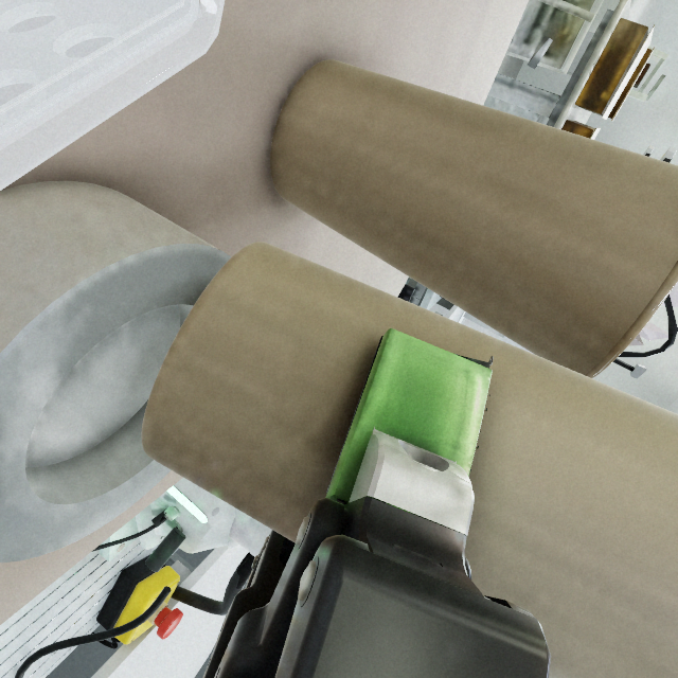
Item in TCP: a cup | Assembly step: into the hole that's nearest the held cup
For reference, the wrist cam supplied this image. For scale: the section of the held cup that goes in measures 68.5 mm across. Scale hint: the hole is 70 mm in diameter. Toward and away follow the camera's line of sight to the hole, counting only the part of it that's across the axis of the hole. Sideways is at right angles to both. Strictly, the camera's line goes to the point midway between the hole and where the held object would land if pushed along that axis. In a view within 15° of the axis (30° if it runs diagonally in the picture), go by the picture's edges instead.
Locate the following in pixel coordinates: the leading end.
[207, 345]
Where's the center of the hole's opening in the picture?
[140, 404]
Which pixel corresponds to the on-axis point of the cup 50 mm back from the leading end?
[366, 423]
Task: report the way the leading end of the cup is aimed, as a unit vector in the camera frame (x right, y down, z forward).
[-0.90, -0.44, -0.01]
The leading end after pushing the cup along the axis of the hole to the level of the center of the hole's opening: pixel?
[170, 321]
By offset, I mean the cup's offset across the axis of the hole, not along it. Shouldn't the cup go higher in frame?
No
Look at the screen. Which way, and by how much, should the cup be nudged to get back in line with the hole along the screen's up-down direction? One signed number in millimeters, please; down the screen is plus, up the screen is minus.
+24.8 mm
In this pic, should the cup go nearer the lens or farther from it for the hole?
Farther
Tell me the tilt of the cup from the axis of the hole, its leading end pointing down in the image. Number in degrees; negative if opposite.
+9
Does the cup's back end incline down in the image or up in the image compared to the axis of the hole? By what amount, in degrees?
Up, 9 deg
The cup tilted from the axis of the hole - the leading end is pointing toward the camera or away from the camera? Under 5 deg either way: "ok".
Toward
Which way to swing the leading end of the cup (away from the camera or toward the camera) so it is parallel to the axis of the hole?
Away
